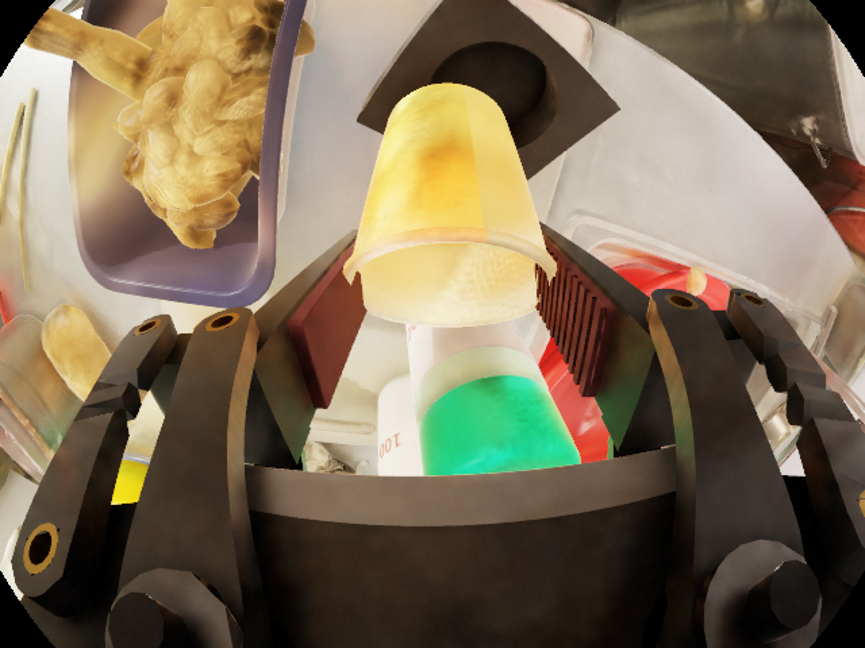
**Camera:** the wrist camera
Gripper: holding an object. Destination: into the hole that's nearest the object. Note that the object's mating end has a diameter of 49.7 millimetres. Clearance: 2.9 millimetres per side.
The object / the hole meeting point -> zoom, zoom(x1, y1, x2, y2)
zoom(250, 30, 650, 430)
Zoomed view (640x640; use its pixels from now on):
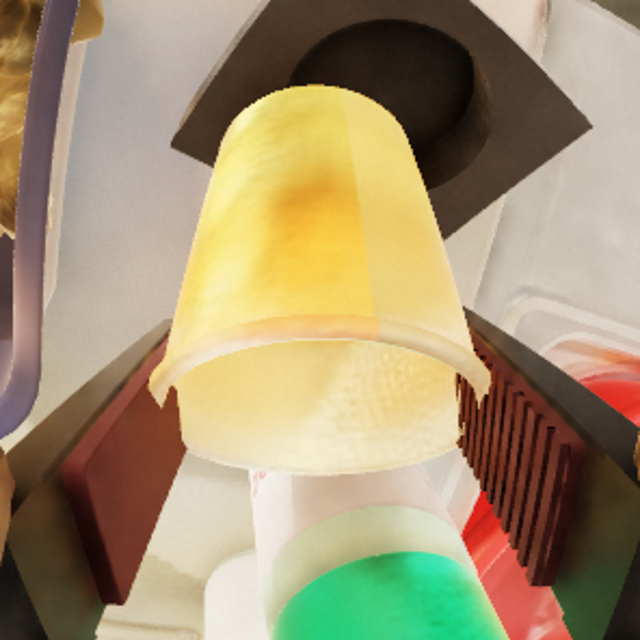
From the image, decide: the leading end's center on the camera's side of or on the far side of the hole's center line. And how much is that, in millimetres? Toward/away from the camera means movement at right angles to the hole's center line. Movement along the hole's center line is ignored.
far side, 2.8 mm
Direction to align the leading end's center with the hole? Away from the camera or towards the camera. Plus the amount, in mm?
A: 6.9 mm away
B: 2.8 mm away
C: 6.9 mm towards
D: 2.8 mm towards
D
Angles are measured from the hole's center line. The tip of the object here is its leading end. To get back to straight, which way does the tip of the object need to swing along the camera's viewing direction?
Away from the camera
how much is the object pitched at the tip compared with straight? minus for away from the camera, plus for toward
+9°
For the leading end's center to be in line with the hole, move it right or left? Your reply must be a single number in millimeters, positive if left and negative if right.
-19.8
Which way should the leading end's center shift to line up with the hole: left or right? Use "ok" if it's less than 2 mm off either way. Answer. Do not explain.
right
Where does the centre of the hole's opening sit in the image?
[389, 114]
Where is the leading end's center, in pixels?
[315, 158]
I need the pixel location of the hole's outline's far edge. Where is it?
[392, 196]
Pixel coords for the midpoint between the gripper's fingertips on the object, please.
[316, 356]
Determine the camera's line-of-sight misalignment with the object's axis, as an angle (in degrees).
39°
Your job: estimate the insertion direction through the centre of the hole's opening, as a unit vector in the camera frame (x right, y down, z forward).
[0.04, -0.89, 0.46]
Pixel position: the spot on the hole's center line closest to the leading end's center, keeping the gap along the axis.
[396, 144]
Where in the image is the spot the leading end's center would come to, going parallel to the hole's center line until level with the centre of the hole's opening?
[315, 127]
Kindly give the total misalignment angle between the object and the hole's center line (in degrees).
9°
